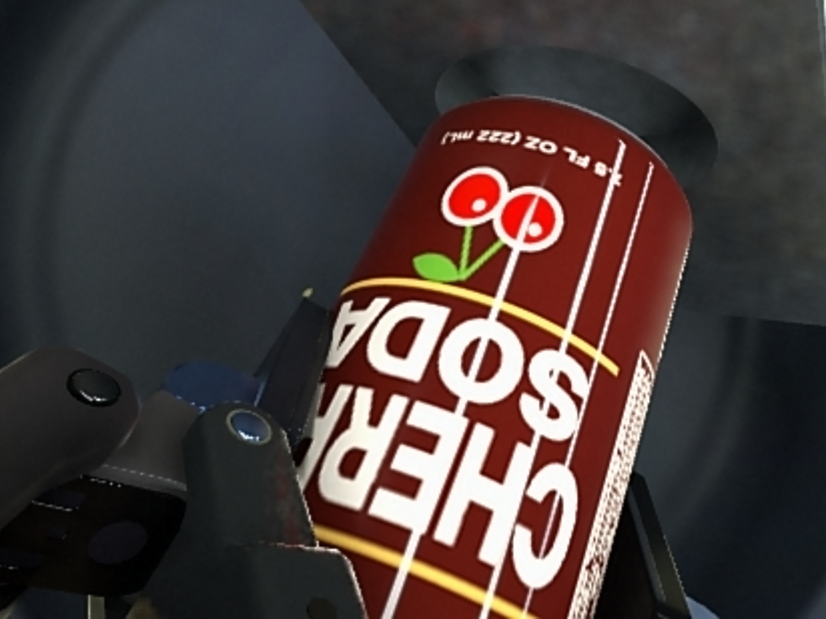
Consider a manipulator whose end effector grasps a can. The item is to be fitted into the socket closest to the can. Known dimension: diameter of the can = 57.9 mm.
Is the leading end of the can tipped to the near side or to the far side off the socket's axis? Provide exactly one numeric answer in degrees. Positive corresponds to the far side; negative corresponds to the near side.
6.1

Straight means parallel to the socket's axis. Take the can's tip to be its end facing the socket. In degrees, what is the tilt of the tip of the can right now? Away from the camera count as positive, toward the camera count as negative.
+6.1°

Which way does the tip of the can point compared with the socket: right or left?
Right

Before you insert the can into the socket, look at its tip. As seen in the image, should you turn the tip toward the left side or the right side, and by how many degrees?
The left side, 6.3 degrees

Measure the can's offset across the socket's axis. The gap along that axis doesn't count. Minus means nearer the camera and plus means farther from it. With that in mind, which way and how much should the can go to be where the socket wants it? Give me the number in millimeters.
-2.6 mm

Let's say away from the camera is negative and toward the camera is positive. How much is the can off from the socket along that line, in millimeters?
-2.6 mm

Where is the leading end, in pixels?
(561, 173)

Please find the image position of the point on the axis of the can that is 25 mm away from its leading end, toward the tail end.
(521, 278)

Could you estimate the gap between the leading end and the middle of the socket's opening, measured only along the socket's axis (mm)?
9.2 mm

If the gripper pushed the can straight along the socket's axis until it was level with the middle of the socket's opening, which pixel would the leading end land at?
(571, 135)

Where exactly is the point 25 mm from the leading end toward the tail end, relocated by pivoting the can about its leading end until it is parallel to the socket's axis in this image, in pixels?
(533, 288)

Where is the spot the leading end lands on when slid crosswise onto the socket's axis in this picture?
(565, 168)
